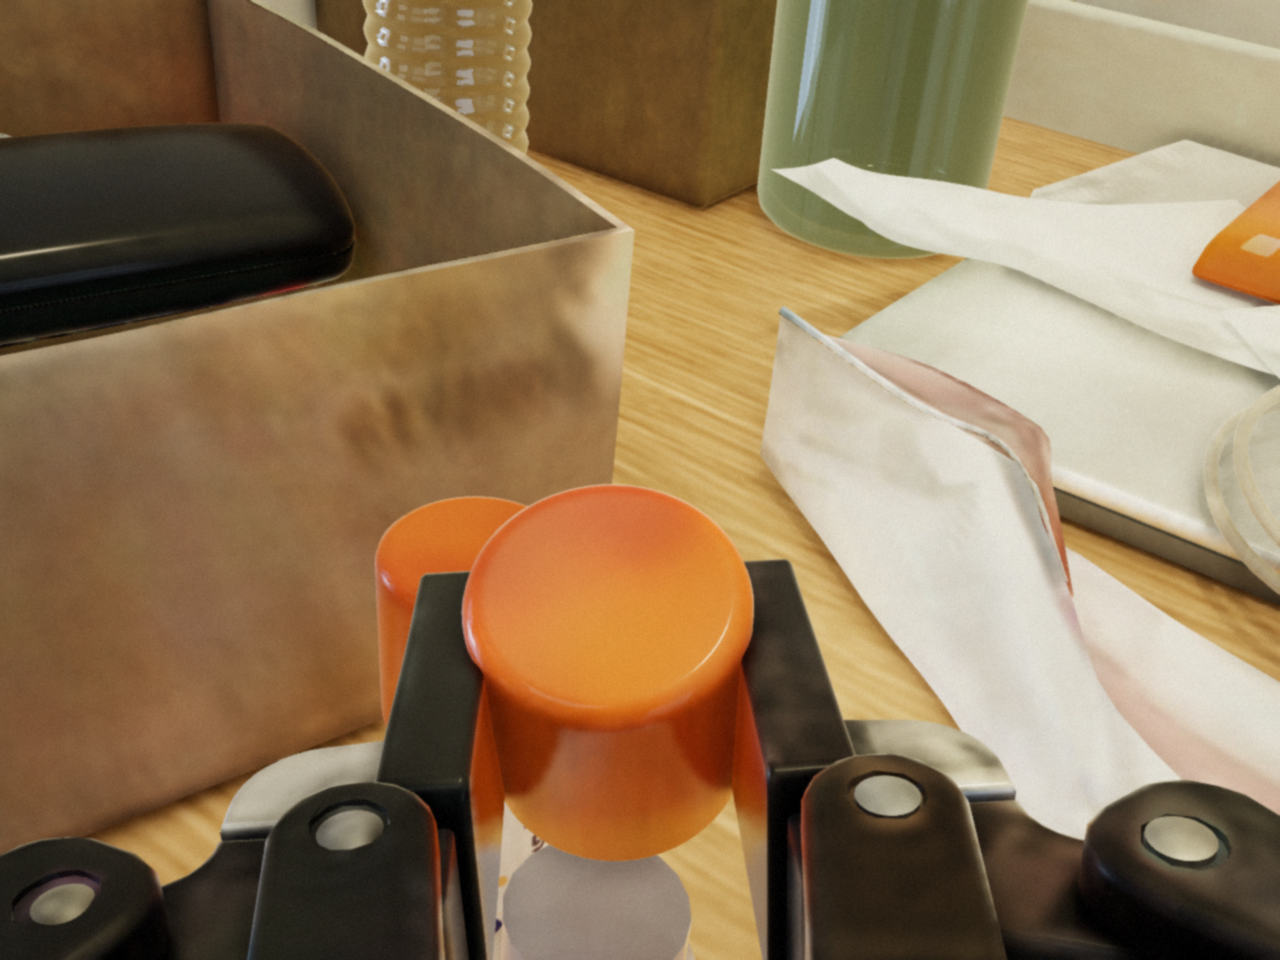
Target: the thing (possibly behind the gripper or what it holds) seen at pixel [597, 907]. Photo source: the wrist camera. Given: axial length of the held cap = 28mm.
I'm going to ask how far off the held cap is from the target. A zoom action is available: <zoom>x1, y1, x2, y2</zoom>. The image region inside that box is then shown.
<zoom>270, 330, 900, 960</zoom>
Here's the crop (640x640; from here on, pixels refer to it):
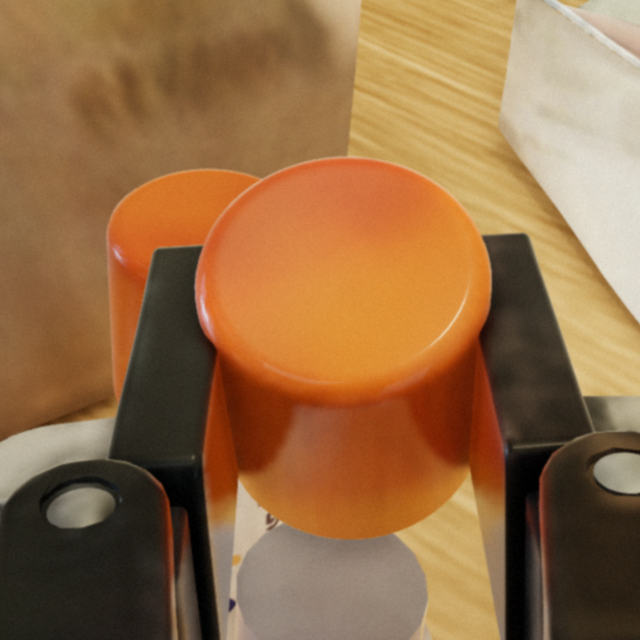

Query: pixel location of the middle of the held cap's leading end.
(353, 418)

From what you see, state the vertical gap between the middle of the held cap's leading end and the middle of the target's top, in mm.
23.5 mm

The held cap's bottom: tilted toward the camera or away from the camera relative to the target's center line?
Away

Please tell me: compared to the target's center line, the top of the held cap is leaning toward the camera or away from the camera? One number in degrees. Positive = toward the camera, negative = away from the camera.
18

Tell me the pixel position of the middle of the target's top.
(332, 586)

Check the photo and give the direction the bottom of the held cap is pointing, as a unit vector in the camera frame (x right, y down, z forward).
[0.01, 0.63, 0.78]

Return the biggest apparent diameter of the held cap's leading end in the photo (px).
258 px

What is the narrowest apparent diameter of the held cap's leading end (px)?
230 px

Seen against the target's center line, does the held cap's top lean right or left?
Left

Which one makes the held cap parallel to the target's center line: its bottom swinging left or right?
Left

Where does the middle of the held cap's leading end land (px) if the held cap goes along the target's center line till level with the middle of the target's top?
(340, 571)

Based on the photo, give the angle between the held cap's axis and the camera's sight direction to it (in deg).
28°

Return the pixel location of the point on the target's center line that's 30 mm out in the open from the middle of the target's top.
(347, 385)

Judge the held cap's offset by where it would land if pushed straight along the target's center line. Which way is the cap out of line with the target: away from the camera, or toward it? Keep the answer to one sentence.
It is out of line away from the camera.

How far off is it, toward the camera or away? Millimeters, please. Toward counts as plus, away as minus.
-2.2 mm

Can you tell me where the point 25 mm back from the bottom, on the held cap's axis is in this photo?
(345, 282)
